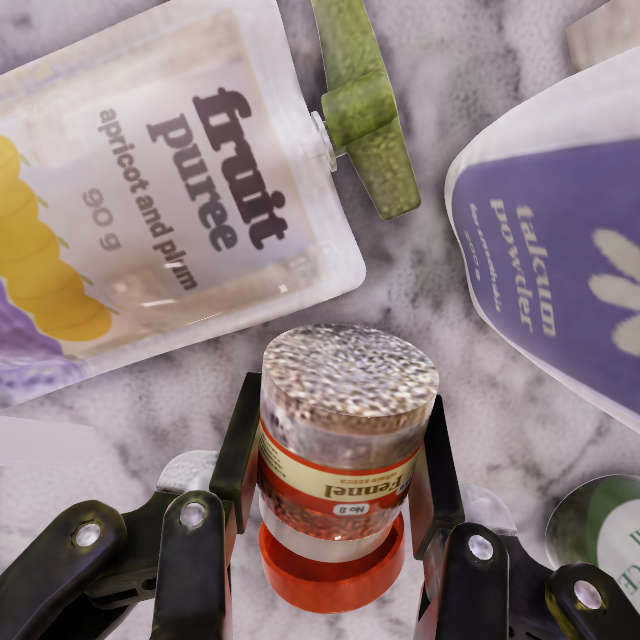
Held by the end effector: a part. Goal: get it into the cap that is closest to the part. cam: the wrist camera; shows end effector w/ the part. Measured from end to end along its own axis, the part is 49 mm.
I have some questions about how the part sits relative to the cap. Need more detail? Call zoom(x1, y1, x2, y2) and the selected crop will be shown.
zoom(150, 300, 480, 630)
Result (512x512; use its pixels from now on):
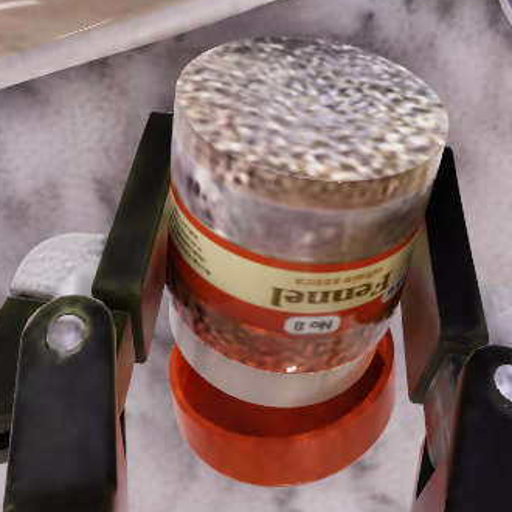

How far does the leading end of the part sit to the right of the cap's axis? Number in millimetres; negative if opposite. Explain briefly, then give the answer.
Leading end at (274, 308), cap at (279, 346)
Gap along the axis ≈ 8.3 mm
Pushed straight in, it lands at (279, 343)
Its miss has a component of 0.4 px to the left
Scale that way ≈ 5.12 px/mm
Offset = 0.4 / 5.12 = 0.1 mm
Answer: -0.1

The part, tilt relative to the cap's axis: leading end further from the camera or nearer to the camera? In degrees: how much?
11 degrees further
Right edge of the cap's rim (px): (383, 330)
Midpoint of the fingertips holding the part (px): (294, 153)
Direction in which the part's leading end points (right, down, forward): [-0.12, 0.90, 0.43]
